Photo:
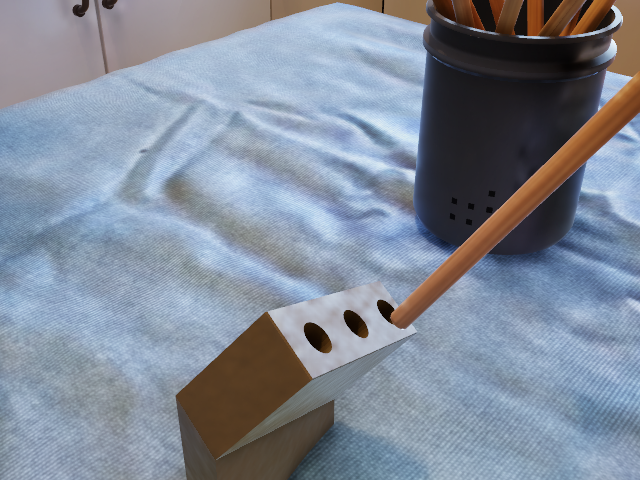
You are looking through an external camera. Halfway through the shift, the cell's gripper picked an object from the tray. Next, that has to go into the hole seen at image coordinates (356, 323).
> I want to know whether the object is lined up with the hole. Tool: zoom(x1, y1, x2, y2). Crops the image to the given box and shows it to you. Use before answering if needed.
zoom(320, 250, 480, 410)
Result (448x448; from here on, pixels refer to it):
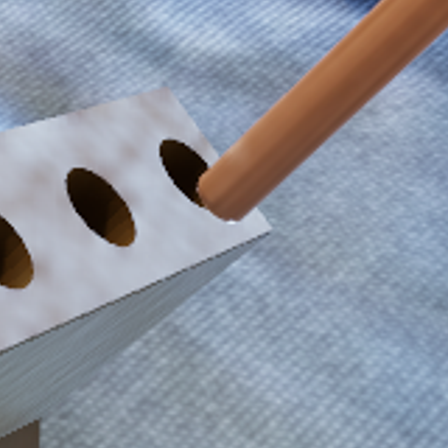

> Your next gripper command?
Swing the object's rear end 4° down in the image and 8° towards the camera, pivoting on its leading end. Move the object 6.9 mm up in the image and 4.7 mm away from the camera. Then guide it straight in.
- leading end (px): [212, 206]
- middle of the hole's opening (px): [101, 206]
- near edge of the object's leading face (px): [205, 213]
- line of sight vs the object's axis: 72°
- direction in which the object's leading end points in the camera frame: [-0.66, 0.69, 0.30]
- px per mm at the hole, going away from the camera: 4.7
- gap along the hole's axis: 11.8 mm
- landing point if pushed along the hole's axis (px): [128, 275]
